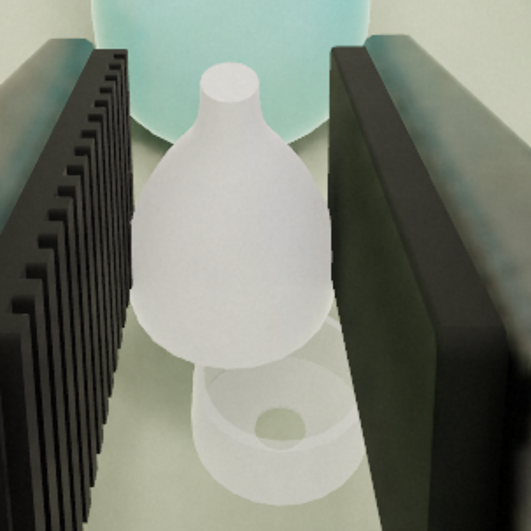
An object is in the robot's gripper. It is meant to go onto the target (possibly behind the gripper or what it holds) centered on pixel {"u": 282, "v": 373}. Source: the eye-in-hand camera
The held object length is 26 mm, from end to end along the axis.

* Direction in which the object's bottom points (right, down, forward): [0.00, 0.62, 0.78]
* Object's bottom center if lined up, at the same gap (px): (287, 265)
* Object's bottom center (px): (231, 284)

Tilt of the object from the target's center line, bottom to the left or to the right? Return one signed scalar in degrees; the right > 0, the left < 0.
0
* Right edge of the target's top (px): (373, 375)

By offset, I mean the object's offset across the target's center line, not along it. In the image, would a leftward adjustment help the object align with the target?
No

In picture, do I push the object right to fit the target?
Yes
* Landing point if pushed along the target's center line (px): (232, 391)

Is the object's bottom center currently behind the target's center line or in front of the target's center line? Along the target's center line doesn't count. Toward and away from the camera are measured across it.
In front

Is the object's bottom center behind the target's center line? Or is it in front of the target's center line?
In front
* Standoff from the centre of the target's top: 18.1 mm
